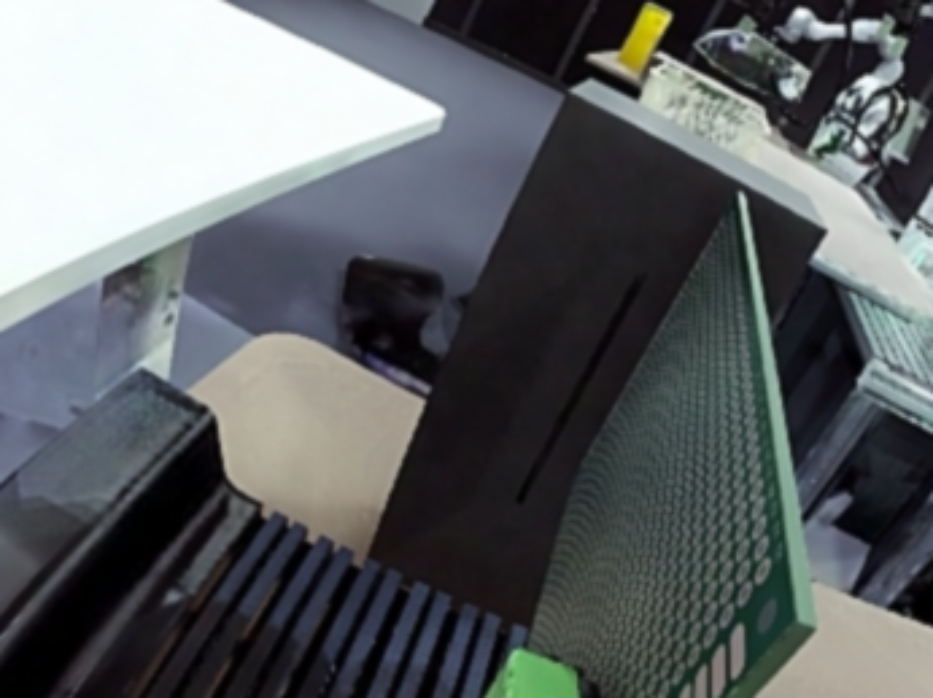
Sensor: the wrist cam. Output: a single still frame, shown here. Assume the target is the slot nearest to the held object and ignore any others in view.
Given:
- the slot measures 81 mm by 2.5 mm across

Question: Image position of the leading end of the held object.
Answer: (651, 347)

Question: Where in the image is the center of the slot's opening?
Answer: (574, 398)

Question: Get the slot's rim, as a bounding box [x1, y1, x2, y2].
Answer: [514, 269, 648, 504]

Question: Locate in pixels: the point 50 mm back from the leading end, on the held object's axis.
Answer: (628, 472)

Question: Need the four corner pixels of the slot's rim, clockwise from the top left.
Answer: (639, 269), (648, 274), (522, 504), (514, 501)

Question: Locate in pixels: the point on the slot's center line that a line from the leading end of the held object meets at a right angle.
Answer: (559, 445)

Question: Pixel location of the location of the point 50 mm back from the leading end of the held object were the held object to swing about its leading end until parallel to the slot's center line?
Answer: (632, 475)

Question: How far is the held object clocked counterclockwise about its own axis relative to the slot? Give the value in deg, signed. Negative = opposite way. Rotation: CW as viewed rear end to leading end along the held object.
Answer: 0

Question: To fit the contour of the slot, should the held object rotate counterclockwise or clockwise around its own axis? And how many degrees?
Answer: 0 degrees

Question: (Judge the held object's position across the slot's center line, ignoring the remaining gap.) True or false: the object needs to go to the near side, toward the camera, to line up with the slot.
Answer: False

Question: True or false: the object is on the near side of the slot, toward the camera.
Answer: True

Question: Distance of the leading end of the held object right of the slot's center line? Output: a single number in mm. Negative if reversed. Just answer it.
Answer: 15.1

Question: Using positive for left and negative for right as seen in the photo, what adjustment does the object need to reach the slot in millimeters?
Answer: +15.1 mm

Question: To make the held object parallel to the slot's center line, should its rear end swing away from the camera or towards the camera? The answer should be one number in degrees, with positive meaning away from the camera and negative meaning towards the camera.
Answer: 1
